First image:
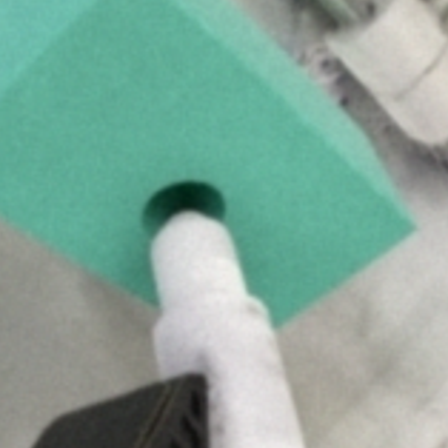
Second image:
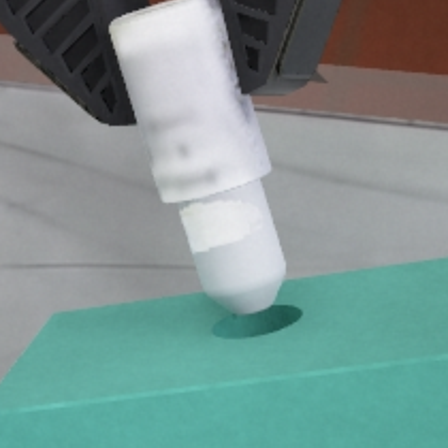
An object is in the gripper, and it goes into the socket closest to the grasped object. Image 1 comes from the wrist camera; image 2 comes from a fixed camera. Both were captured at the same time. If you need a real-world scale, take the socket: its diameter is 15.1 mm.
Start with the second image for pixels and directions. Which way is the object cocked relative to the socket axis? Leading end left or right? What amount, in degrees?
right, 4°
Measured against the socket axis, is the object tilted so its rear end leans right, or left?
left
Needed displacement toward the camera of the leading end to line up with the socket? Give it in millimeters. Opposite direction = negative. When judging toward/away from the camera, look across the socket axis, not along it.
0
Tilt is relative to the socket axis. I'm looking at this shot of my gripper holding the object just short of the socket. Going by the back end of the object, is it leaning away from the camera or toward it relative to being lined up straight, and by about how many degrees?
Away from the camera, 7°
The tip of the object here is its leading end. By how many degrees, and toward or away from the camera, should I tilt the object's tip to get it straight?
7 degrees, away from the camera.
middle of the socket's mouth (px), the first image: (183, 213)
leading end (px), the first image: (184, 222)
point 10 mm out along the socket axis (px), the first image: (195, 253)
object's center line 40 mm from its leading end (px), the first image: (235, 430)
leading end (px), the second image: (254, 309)
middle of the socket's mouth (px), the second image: (256, 321)
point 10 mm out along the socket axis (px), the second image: (243, 264)
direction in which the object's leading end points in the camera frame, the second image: [0.30, 0.95, 0.08]
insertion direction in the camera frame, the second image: [0.24, 0.95, 0.20]
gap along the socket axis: 2 mm
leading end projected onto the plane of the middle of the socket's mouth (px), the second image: (256, 320)
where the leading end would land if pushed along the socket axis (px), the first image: (182, 215)
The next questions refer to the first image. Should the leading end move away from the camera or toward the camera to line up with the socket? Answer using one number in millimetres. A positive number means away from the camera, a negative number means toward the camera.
0
